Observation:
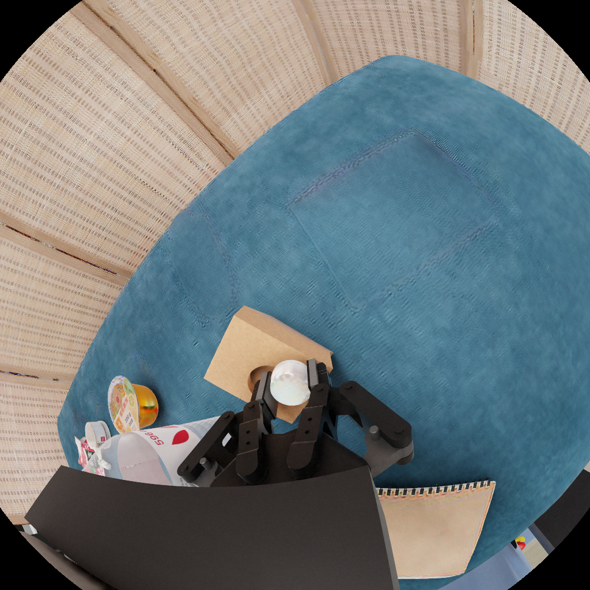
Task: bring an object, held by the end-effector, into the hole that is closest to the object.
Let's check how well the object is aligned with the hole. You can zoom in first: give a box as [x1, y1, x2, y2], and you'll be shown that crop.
[210, 260, 380, 430]
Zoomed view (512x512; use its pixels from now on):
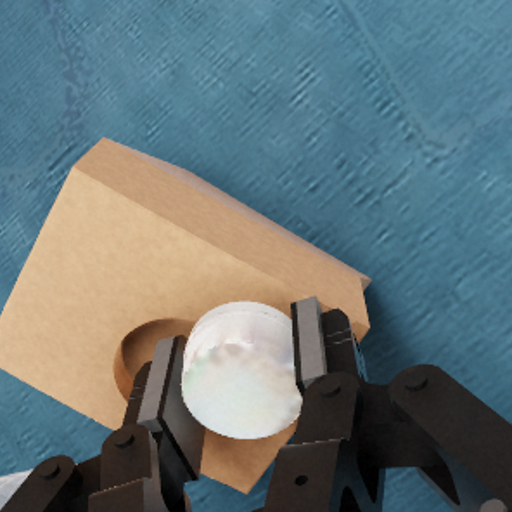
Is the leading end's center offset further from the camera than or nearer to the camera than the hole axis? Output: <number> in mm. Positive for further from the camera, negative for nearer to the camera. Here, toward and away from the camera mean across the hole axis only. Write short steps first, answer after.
Leading end at [246, 351], hole at [178, 376]
Gap along the axis ≈ 8.9 mm
Pushed straight in, it lands at [248, 335]
Its miss has a component of 53.5 px nearer to the camera
Scale that way ≈ 3.01 px/mm
Offset = 53.5 / 3.01 = 17.8 mm
Answer: -17.8
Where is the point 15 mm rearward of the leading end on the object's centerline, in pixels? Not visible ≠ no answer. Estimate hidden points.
[244, 383]
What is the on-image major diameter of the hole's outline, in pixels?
133 px
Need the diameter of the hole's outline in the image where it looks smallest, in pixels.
108 px
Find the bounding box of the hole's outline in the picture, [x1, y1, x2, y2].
[113, 318, 244, 429]
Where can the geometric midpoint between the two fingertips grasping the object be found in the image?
[248, 358]
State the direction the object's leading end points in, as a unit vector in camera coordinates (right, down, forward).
[0.03, -0.24, 0.97]
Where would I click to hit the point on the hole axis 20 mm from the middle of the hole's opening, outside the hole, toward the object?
[167, 414]
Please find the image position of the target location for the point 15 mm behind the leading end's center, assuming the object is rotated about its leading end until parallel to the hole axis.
[243, 380]
